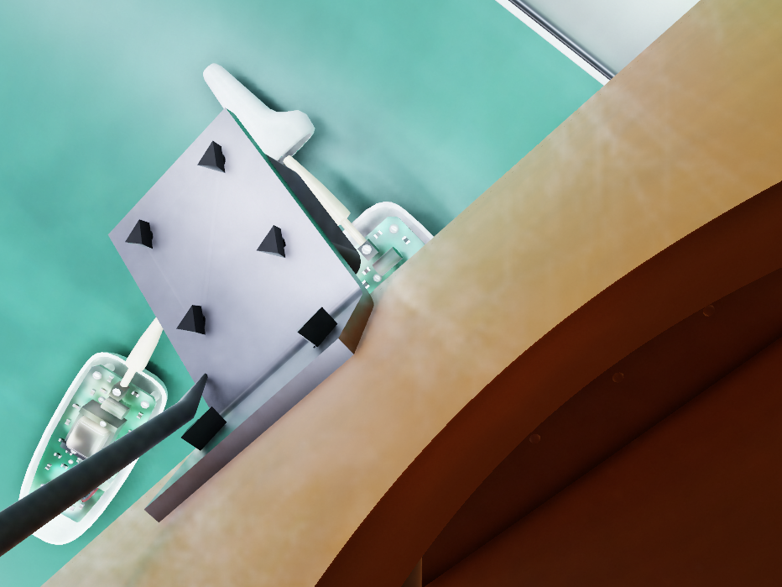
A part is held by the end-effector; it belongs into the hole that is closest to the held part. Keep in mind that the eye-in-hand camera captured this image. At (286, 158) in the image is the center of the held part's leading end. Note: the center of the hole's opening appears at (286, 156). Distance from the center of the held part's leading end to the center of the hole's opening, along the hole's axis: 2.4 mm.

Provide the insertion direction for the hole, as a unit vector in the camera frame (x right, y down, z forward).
[-0.65, -0.74, -0.16]
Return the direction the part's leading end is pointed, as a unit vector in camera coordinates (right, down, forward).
[-0.67, -0.73, -0.14]
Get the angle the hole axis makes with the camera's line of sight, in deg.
78°
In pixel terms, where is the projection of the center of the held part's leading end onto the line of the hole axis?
(291, 162)
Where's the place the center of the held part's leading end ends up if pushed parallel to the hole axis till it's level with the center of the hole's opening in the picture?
(280, 152)
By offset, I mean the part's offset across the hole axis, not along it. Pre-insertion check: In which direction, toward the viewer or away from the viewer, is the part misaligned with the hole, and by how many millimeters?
Toward the viewer, 9.9 mm
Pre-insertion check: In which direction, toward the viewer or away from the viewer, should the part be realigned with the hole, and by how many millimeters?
Away from the viewer, 9.9 mm
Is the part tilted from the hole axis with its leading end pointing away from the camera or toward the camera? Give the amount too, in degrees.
Away, 1°
